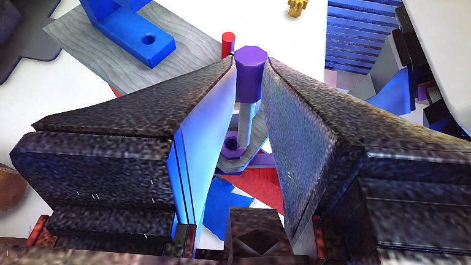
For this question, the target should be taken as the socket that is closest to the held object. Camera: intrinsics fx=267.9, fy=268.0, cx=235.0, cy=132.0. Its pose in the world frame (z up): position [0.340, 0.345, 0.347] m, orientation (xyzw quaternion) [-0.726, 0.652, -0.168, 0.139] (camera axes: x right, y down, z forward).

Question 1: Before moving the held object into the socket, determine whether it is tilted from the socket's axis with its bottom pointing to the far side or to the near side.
Near side
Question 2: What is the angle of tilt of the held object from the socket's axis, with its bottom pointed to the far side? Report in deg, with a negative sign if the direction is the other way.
-13
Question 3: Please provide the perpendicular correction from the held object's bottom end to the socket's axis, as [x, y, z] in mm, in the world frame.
[3.4, 6.3, 0.0]
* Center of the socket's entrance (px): x=232, y=143
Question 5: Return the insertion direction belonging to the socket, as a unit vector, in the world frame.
[0.00, 0.00, -1.00]
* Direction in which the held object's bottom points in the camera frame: [-0.03, 0.62, 0.78]
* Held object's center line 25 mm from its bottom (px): x=245, y=117
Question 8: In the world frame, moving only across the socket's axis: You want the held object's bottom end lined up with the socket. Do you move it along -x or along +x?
+x
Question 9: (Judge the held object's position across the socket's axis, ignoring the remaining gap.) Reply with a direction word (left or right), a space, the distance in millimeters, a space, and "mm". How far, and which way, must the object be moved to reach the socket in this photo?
left 6.6 mm
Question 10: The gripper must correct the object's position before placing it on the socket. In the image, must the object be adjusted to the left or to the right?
To the left
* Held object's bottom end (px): x=243, y=145
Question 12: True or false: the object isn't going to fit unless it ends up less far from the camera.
False
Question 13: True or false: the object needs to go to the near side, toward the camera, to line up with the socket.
False
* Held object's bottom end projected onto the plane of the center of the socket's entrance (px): x=242, y=149
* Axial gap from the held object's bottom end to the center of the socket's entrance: 6.9 mm
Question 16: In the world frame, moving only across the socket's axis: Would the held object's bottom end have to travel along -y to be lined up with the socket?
No
